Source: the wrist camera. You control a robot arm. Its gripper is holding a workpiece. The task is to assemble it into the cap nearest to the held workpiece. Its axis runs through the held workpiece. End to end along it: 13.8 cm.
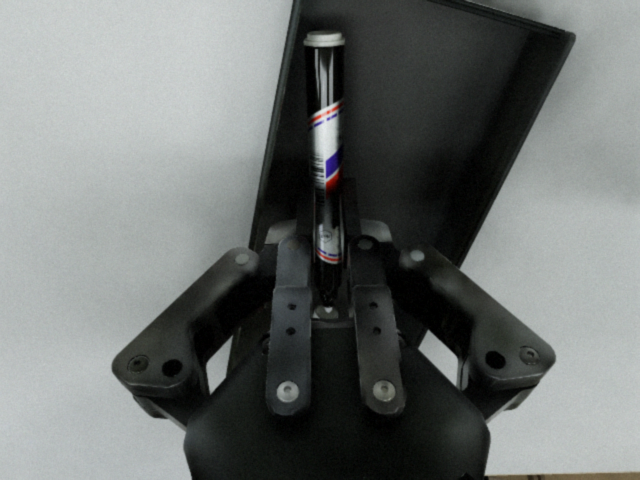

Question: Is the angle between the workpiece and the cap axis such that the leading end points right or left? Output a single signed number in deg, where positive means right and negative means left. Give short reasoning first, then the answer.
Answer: Leading end at (328, 312)
50 mm back along its center line: (327, 234)
If it were straight, that would be at (353, 236)
The difference has a component of 25.1 px left
At about 2.07 px/mm, that's 25.1 / 2.07 = 12.1 mm
Its tail end leans asin(12.1 / 50) = 14° that way, so its leading end points right
Final answer: 14
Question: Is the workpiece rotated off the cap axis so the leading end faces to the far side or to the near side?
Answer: Far side
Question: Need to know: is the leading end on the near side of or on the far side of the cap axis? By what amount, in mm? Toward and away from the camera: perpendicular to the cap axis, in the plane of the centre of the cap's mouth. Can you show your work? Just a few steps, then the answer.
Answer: Leading end at (328, 312), cap at (326, 312)
Gap along the axis ≈ 4.7 mm
Pushed straight in, it lands at (326, 318)
Its miss has a component of 5.9 px to the near side
Scale that way ≈ 1.19 px/mm
Offset = 5.9 / 1.19 = 5.0 mm
Final answer: Near side, 5.0 mm
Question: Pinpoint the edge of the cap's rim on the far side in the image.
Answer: (328, 305)
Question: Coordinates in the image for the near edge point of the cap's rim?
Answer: (324, 318)
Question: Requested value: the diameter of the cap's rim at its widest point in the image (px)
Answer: 21 px
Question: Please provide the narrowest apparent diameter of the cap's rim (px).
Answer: 13 px
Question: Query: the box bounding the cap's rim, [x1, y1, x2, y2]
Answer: [316, 304, 336, 319]
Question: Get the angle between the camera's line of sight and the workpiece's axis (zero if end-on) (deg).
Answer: 48°
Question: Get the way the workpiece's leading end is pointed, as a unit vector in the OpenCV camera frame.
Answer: [0.02, 0.84, 0.54]
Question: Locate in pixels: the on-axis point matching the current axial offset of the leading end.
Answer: (328, 305)
